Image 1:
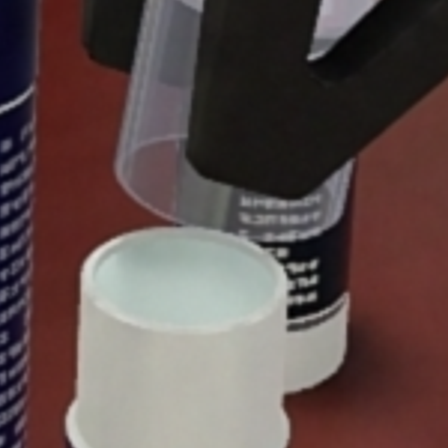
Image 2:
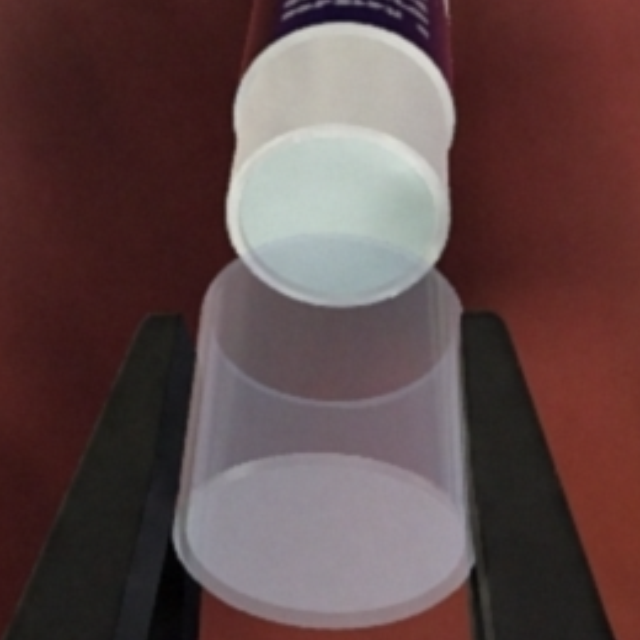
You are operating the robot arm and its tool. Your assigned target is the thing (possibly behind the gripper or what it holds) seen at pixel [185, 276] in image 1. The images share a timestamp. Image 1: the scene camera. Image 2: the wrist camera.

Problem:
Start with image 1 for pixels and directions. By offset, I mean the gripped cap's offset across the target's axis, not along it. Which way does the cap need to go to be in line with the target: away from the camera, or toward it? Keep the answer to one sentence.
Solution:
It needs to go toward the camera.
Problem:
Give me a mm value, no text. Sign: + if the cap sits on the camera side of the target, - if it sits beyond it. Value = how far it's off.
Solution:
-1.8
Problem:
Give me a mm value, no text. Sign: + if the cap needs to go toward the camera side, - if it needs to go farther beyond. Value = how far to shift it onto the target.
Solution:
1.8
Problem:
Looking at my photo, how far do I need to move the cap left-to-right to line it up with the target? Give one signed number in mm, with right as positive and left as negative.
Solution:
-4.2 mm
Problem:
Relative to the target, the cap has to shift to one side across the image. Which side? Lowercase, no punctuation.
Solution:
left
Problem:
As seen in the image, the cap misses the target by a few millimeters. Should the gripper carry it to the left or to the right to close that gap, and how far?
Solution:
To the left, 4.2 mm
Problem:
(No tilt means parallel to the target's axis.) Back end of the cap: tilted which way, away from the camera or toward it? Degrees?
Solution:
Away from the camera, 4.4°
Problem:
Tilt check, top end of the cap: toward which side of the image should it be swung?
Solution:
Left
